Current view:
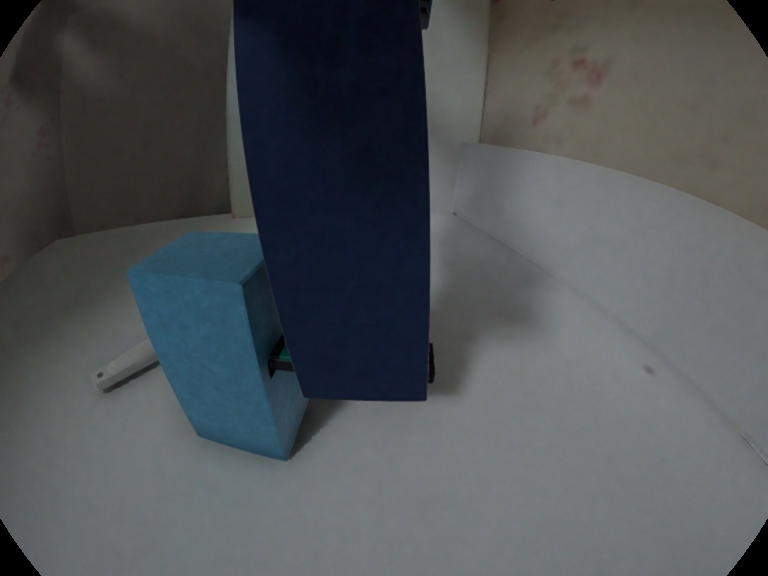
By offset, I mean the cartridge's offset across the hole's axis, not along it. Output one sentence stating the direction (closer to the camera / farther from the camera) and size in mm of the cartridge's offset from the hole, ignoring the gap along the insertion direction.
The cartridge is 1.8 mm closer to the camera.

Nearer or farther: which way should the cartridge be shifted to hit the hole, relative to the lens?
Farther

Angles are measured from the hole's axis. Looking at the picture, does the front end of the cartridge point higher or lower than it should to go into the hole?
lower

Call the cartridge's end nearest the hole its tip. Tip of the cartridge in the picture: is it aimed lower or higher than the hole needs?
lower

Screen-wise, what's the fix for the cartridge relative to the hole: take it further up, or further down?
Take it further down on the screen.

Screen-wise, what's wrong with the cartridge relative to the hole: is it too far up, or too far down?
It's too far up on the screen.

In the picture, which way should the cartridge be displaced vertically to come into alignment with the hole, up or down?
Down
